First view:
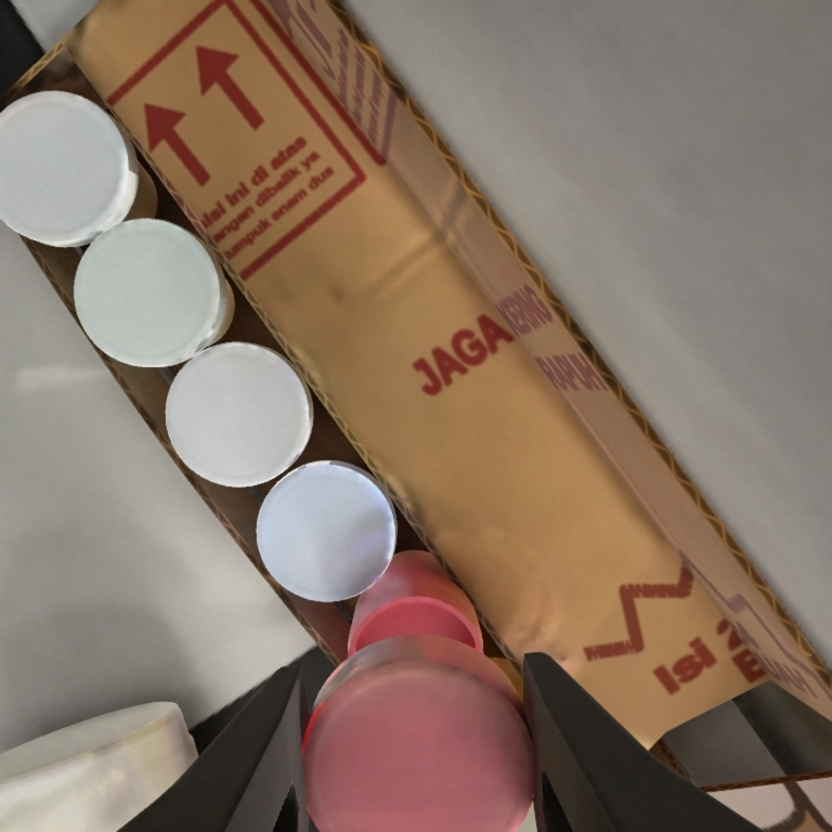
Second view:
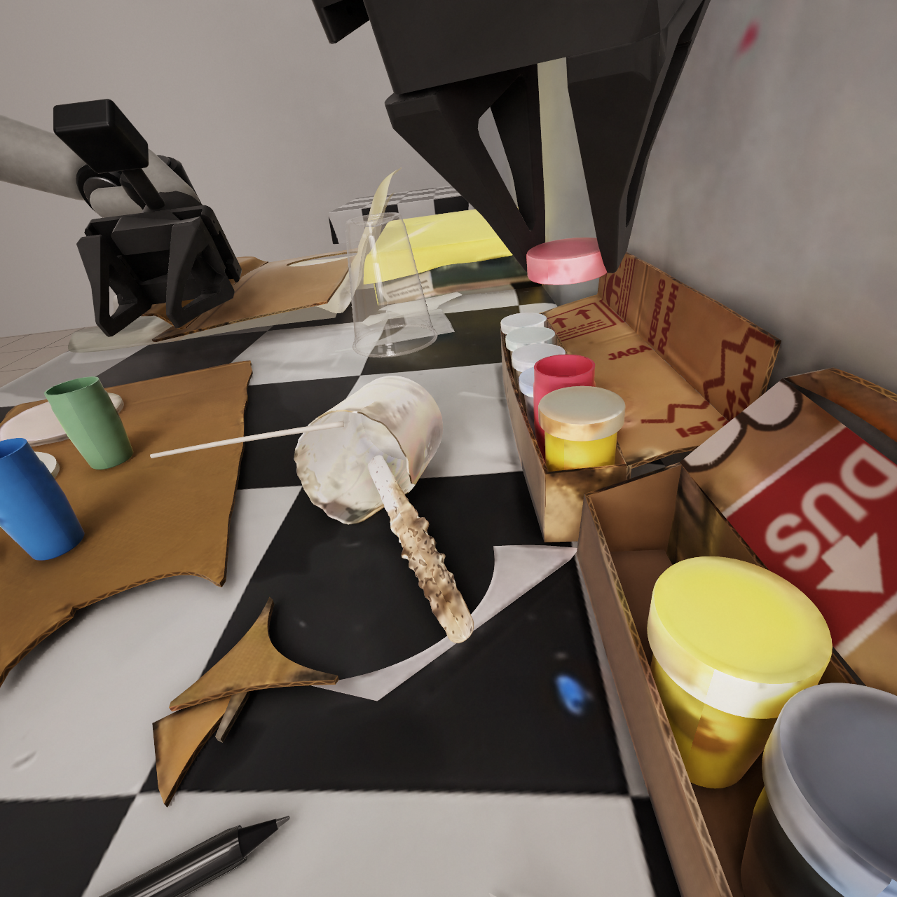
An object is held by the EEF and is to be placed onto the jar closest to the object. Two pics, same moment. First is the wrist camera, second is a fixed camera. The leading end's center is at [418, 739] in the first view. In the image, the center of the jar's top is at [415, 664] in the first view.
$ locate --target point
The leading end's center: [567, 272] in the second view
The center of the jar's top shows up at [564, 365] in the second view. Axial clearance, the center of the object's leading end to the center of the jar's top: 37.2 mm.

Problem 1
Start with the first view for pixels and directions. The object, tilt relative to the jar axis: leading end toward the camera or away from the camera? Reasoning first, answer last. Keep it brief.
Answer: If it were straight, the object would be seen about 24° from end-on
It's seen about 27° from end-on
Its rear end leans 27 - 24 = 3° away from the camera, so its leading end points toward the camera
Final answer: toward
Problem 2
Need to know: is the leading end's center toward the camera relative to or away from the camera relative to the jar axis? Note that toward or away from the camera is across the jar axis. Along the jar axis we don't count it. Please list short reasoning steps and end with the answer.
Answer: The first view: leading end at [418, 739], jar at [415, 664]
The second view: leading end at [567, 272], jar at [564, 365]
Let g be the gap along the axis, d the offset away from the first view's camera, and s the offset to the right in the first view
s ≈ 0.0 mm
In the first view it looks 10.0 mm out along the axis: 0.33 g + 0.95 d = 10.0
In the second view it looks 35.0 mm out along the axis: 0.92 g - 0.36 d - 0.15 s = 35.0
Solving: g = 37.1 mm, d = -2.4 mm
Final answer: toward
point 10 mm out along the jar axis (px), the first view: [416, 684]
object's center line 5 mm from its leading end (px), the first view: [418, 758]
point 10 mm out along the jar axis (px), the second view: [564, 342]
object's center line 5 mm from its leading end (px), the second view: [567, 258]
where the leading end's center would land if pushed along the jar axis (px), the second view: [566, 363]
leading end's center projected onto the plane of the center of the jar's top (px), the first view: [415, 651]
